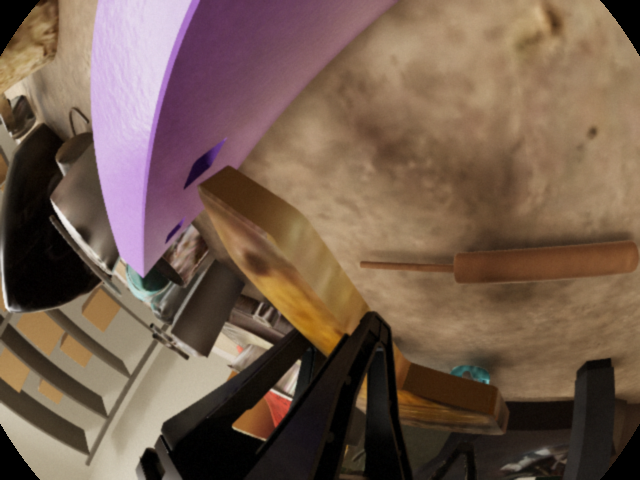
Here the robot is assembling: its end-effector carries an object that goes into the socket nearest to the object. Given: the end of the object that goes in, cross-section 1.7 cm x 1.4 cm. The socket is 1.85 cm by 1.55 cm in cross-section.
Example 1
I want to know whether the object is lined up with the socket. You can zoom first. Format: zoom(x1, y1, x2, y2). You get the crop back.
zoom(100, 70, 340, 310)
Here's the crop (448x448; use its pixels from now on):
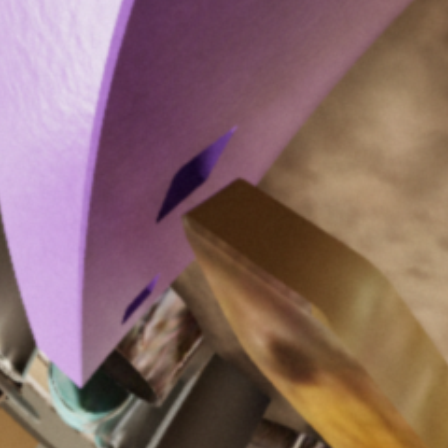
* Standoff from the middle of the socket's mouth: 5 mm
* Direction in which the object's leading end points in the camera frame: [-0.58, -0.76, -0.31]
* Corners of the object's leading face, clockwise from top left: (182, 212), (240, 173), (232, 182), (175, 221)
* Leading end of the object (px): (208, 196)
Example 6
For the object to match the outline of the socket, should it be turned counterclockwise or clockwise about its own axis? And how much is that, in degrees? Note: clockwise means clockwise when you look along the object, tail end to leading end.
0°
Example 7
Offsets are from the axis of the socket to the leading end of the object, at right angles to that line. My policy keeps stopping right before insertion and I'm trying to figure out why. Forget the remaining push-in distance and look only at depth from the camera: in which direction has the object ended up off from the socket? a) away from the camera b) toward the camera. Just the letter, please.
b
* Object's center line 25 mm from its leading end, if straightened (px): (314, 295)
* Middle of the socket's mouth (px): (193, 176)
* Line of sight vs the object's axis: 81°
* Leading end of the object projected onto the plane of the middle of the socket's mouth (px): (187, 176)
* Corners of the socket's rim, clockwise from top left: (175, 171), (238, 124), (206, 180), (153, 226)
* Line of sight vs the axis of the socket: 78°
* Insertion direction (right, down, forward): [-0.69, -0.65, -0.32]
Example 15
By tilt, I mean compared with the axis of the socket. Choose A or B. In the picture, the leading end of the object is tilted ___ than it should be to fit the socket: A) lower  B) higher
B
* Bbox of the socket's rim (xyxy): [153, 124, 238, 226]
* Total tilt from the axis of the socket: 9°
